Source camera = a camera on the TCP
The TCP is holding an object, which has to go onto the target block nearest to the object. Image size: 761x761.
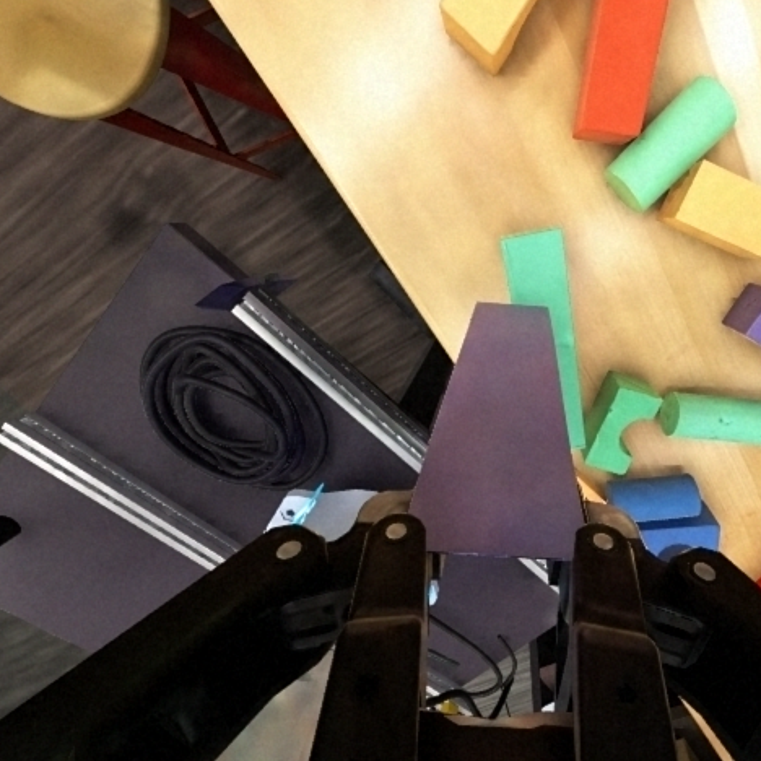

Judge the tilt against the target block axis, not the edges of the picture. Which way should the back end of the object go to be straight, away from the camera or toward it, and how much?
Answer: Toward the camera, 8 degrees.
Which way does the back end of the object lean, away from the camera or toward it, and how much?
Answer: Away from the camera, 8 degrees.
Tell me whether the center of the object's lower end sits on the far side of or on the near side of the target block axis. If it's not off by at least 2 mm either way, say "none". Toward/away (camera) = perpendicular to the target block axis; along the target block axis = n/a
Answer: Near side
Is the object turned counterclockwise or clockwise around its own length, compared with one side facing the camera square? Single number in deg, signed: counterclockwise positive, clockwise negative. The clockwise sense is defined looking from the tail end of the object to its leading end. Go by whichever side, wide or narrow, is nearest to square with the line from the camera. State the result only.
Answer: -5
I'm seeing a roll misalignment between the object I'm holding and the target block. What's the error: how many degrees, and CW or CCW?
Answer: 14° CW
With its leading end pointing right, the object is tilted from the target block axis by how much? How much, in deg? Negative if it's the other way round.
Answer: +2
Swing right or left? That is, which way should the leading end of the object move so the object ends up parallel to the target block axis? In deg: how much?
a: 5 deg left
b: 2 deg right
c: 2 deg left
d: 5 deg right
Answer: c
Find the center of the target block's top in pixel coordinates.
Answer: (548, 354)
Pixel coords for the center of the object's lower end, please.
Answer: (506, 367)
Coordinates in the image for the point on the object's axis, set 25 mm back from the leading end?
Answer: (506, 390)
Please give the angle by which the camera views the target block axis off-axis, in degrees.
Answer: 19 deg
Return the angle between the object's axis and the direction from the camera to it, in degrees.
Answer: 27 deg
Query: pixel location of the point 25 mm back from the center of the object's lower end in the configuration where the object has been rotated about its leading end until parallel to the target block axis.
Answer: (506, 384)
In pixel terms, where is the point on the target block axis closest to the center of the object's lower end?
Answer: (554, 376)
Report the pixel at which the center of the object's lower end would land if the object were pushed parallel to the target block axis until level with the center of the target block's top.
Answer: (506, 347)
